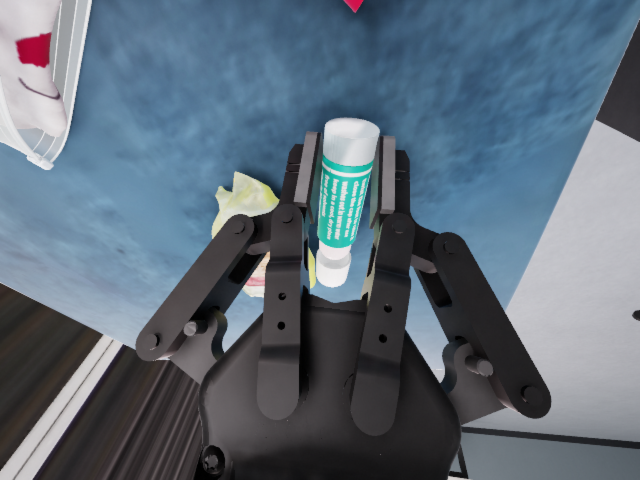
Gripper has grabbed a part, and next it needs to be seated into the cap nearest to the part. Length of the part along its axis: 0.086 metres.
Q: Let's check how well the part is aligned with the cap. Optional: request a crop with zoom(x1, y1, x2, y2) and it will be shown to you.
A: zoom(280, 140, 430, 290)
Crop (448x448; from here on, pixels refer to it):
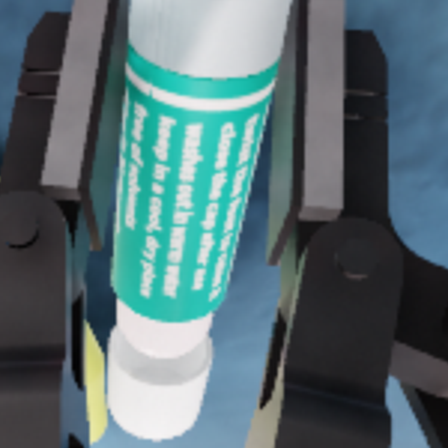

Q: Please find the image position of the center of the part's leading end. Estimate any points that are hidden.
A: [161, 328]

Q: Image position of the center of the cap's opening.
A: [161, 344]

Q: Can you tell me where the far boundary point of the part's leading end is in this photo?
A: [165, 300]

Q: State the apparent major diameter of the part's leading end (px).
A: 78

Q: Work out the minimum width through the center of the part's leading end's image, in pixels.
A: 58

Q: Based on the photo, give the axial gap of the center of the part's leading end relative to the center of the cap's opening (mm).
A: 8

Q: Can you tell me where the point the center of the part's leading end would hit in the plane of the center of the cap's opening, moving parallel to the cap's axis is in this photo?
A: [159, 350]

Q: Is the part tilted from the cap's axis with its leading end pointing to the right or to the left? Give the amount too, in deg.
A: 0.7 degrees left

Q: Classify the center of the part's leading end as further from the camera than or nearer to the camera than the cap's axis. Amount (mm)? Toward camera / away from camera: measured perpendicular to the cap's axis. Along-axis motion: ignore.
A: 2 mm nearer
